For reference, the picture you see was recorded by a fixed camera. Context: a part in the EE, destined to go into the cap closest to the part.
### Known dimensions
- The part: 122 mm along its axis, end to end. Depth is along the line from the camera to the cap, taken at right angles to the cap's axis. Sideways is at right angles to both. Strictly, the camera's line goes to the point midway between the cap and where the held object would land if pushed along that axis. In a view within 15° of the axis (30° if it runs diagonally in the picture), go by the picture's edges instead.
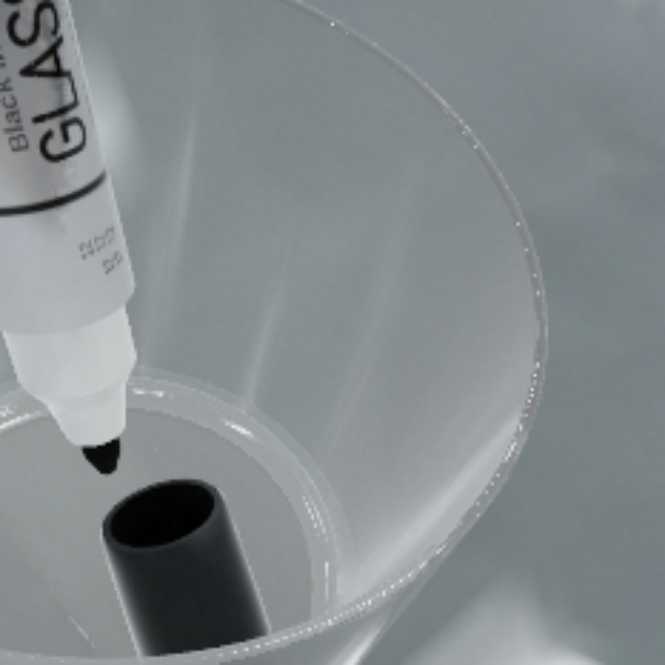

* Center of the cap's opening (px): (162, 514)
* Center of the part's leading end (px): (108, 472)
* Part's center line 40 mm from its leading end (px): (17, 153)
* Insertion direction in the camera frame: [0.10, 0.84, 0.53]
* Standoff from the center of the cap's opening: 11.4 mm
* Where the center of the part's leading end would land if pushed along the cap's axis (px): (135, 546)
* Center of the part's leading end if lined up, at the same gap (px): (137, 441)
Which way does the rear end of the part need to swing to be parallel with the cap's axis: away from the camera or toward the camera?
Away
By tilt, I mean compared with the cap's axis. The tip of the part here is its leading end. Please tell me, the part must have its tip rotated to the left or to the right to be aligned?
To the right.
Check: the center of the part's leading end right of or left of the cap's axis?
Left
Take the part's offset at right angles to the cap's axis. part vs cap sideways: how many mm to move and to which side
4.3 mm, right
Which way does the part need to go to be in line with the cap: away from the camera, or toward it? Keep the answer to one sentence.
It needs to go away from the camera.
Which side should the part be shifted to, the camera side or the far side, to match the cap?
The far side, 4.9 mm.
